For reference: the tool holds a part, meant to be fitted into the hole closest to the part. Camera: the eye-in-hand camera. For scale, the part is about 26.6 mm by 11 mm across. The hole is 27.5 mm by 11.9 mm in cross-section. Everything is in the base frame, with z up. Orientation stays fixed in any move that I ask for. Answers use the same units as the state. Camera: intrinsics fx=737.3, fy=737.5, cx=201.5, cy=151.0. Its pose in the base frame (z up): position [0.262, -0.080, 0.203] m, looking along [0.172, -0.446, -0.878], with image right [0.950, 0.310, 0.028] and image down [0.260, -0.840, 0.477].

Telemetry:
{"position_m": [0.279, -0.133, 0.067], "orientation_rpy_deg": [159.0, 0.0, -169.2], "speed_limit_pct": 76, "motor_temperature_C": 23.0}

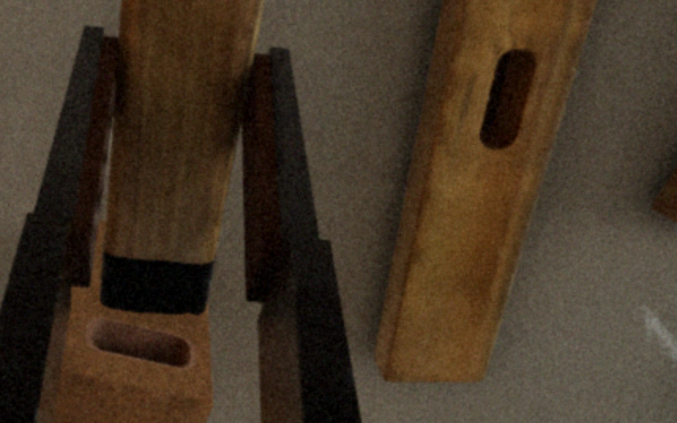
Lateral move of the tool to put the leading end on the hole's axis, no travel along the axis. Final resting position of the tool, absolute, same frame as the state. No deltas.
[0.281, -0.133, 0.061]
